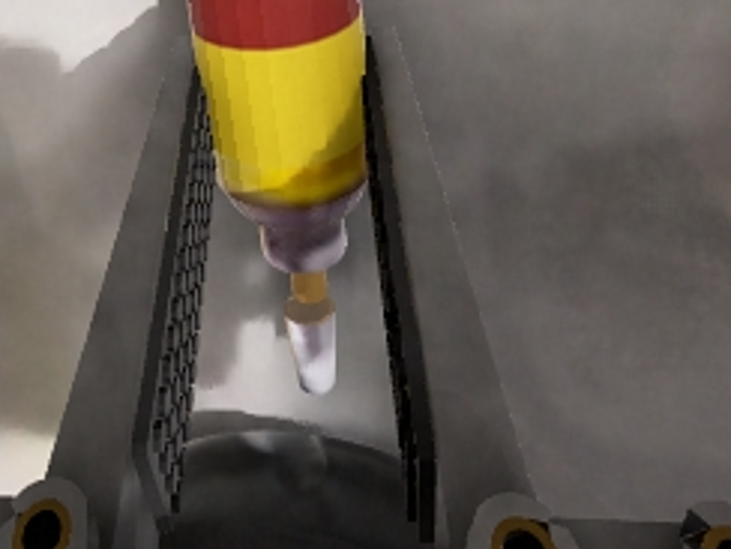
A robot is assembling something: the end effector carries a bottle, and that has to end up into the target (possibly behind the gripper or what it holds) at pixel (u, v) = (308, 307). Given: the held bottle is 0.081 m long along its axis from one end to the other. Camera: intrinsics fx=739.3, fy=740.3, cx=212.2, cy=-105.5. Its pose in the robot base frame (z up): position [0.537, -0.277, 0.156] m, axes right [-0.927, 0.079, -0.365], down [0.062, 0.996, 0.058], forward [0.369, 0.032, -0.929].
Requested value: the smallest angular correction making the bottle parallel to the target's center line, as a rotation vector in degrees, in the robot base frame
[7, 0, 1]
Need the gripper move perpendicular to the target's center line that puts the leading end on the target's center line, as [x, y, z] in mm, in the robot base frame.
[-0.7, 0.4, 4.3]
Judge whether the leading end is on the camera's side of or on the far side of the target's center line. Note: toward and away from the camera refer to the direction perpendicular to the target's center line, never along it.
far side
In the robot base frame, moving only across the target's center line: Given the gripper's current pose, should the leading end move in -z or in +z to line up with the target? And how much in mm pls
+z, 4.3 mm
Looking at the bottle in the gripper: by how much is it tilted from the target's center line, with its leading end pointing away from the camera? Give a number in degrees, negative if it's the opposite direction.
7
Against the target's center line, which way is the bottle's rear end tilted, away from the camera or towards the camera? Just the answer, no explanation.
towards
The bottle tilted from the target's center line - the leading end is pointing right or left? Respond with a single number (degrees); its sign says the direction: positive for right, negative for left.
1
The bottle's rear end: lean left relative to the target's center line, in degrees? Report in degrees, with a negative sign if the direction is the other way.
1
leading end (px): (310, 290)
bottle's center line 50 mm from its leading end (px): (283, 76)
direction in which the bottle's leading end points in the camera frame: [0.14, 0.96, 0.23]
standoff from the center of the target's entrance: 0.8 mm
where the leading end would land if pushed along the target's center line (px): (310, 293)
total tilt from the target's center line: 7°
